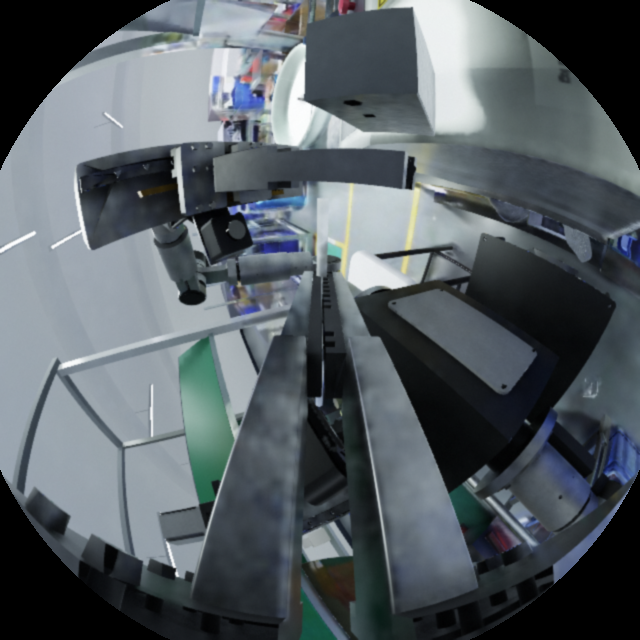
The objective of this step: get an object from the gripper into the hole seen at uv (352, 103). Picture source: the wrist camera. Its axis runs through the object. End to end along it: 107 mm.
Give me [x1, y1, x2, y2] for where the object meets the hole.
[200, 60, 470, 330]
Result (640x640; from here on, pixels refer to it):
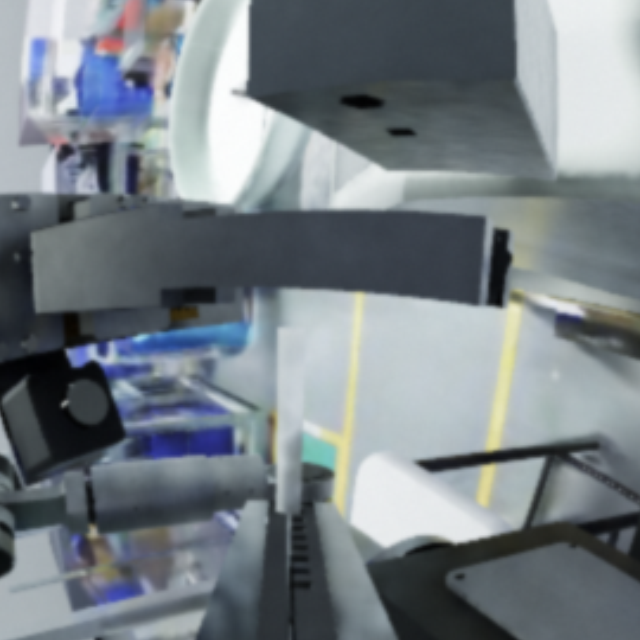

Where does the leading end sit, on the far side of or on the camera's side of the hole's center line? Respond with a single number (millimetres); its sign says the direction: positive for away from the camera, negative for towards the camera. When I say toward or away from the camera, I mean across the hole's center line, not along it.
-1

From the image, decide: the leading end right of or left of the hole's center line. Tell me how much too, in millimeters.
9 mm left

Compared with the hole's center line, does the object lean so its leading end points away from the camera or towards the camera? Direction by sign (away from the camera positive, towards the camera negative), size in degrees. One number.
-2
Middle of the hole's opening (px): (362, 102)
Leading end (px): (291, 328)
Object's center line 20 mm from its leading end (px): (289, 458)
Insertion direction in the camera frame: [0.02, -0.85, -0.53]
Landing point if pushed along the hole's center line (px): (297, 97)
